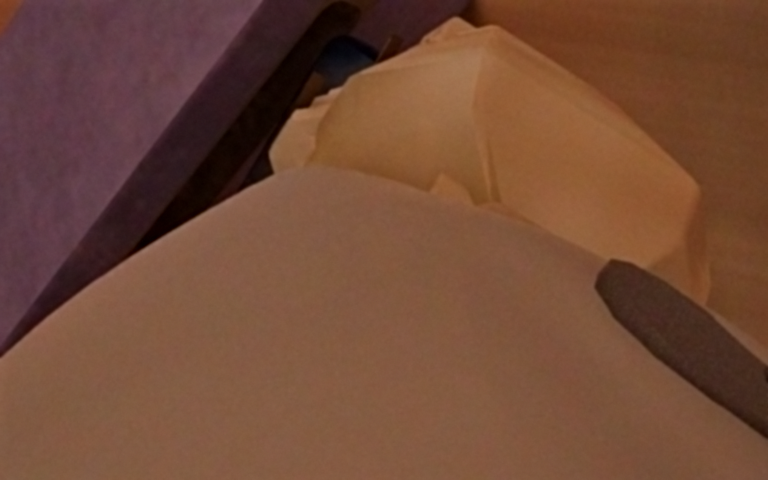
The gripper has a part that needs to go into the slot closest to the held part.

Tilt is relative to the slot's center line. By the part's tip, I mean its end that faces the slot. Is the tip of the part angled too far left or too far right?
Too far left
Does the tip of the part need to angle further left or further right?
Further right
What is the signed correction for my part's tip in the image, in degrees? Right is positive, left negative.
7.5°
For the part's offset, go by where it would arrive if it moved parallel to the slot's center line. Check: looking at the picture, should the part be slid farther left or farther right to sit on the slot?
Farther right
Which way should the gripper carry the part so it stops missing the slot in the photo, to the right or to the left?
It should carry it to the right.
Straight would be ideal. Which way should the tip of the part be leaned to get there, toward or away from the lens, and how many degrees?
Toward the lens, 4.5°
